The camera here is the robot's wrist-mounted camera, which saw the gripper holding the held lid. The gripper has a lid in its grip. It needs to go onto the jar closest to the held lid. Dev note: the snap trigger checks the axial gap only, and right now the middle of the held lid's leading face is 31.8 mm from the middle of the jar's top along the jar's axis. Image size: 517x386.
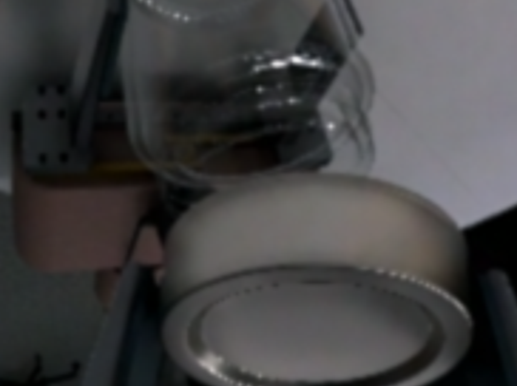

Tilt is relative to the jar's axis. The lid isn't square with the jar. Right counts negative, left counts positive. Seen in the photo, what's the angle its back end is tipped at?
13°
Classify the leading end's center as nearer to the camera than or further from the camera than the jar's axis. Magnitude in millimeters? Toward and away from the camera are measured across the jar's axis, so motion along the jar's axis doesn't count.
nearer, 11 mm
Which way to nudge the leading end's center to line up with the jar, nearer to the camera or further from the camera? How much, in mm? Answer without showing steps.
further, 11 mm
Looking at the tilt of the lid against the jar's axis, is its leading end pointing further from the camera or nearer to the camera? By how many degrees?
further, 18 degrees
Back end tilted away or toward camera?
toward
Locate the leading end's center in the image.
(315, 275)
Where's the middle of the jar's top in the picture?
(272, 186)
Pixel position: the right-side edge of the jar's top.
(376, 157)
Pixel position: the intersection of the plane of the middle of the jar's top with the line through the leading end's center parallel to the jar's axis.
(283, 162)
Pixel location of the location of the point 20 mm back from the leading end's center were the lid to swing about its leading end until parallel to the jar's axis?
(338, 354)
